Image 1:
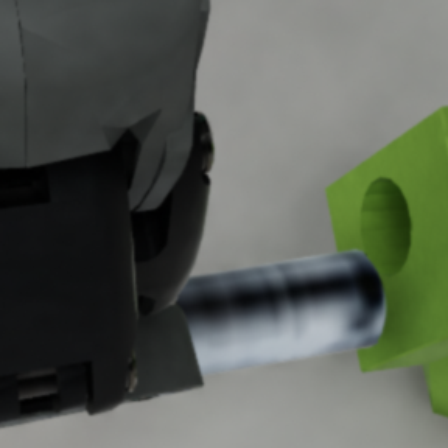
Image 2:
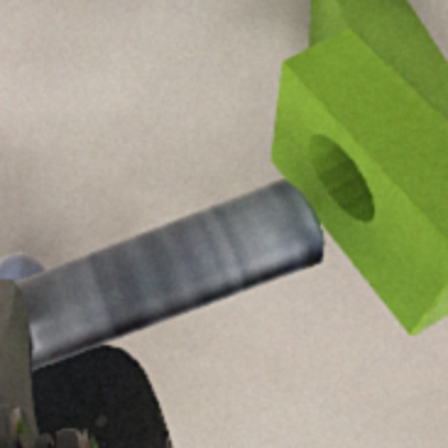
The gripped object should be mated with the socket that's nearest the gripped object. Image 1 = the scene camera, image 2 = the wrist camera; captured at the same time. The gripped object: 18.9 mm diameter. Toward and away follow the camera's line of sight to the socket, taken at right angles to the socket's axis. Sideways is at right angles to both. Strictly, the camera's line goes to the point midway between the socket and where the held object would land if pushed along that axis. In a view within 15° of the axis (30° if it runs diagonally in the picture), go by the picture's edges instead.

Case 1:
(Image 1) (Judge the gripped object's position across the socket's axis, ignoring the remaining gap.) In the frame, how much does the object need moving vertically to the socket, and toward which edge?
13.4 mm, toward the top edge

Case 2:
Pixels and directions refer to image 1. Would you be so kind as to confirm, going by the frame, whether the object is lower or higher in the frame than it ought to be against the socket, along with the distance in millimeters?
Lower, 13.4 mm

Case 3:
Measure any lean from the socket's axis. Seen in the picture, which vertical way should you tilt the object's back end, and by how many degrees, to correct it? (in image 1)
Up, 4°

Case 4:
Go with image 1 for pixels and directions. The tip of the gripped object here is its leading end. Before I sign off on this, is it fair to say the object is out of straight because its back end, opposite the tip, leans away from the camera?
Yes

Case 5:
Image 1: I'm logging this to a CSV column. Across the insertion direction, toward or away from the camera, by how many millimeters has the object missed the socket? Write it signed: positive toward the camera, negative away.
2.3

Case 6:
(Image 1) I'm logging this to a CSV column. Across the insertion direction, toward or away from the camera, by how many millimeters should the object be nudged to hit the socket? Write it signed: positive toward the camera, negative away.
-2.3
